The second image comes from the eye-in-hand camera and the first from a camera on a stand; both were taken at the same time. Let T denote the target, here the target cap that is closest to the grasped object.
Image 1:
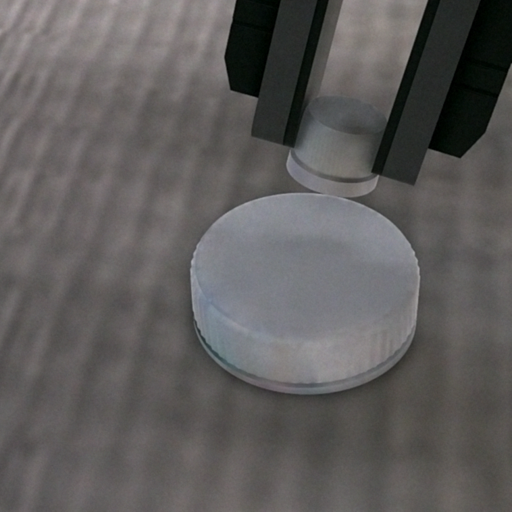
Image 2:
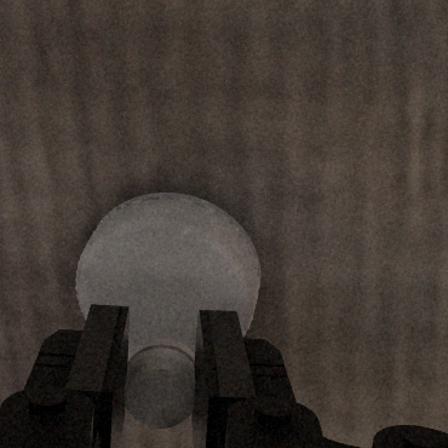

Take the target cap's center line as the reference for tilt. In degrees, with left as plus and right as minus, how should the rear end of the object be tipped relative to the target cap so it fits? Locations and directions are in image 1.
+11.1°
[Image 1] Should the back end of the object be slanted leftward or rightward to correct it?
It should be slanted leftward.
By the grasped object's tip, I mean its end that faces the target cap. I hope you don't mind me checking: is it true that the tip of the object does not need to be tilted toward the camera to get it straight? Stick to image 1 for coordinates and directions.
Yes
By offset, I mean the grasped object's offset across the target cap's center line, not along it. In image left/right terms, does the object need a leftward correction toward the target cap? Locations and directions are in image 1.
Yes
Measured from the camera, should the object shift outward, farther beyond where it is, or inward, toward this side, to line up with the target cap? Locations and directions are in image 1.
Outward
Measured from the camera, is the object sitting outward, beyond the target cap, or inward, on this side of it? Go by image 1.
Inward
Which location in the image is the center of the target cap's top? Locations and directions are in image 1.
[303, 259]
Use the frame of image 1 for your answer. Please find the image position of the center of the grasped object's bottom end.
[331, 172]
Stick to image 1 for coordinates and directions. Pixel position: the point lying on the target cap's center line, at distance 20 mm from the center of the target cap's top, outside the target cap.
[306, 166]
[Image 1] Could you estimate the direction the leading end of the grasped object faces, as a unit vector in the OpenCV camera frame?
[-0.12, 0.81, 0.57]
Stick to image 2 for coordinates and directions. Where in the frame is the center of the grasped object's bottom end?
[161, 372]
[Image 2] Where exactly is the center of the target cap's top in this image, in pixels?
[161, 300]
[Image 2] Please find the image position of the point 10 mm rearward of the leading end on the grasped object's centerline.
[160, 398]
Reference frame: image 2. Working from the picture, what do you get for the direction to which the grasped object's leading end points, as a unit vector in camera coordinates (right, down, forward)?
[0.01, -0.30, 0.95]
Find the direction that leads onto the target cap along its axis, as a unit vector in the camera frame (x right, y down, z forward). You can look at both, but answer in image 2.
[0.18, -0.45, 0.87]
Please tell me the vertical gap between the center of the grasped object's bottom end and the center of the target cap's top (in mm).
21 mm
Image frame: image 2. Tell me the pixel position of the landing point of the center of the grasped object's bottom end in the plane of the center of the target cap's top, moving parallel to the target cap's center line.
[182, 311]
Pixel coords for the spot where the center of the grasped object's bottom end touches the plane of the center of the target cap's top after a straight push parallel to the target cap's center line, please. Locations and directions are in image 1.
[327, 271]
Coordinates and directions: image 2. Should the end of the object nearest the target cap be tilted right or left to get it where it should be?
right
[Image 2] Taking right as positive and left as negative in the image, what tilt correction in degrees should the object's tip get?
6.4°
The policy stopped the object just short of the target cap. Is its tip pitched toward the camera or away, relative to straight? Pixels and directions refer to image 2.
Its tip is pitched away from the camera.
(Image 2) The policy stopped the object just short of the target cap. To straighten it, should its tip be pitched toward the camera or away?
Its tip should be pitched toward the camera.
